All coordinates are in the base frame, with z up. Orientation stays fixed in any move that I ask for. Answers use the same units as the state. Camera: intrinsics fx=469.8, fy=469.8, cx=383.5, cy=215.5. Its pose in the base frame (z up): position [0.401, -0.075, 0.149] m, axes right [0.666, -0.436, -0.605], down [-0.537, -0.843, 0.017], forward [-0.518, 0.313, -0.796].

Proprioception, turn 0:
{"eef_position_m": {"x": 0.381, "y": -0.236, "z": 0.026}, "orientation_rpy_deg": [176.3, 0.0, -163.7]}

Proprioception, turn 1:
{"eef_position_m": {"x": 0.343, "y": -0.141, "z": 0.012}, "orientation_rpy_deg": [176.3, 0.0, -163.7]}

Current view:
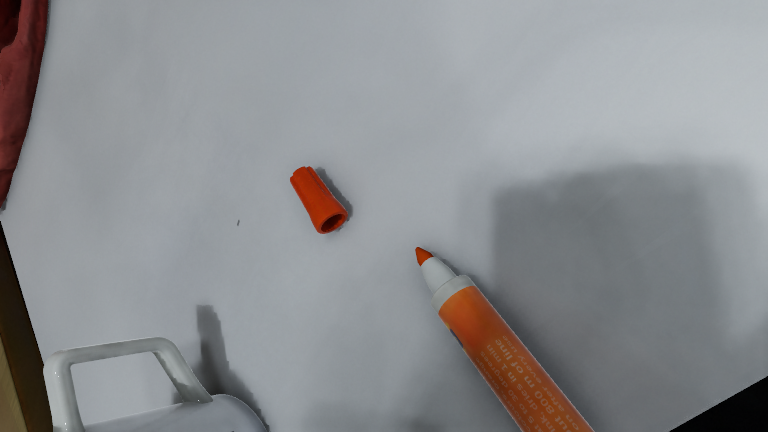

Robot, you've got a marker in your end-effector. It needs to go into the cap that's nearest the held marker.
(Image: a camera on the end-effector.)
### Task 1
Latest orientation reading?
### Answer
[176.3, 0.0, -163.7]
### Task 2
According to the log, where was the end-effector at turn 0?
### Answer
{"x": 0.381, "y": -0.236, "z": 0.026}
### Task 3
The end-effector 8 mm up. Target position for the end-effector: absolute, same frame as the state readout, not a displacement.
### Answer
{"x": 0.343, "y": -0.141, "z": 0.020}
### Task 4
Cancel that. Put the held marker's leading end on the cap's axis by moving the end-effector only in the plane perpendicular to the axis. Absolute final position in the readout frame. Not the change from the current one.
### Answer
{"x": 0.322, "y": -0.144, "z": 0.018}
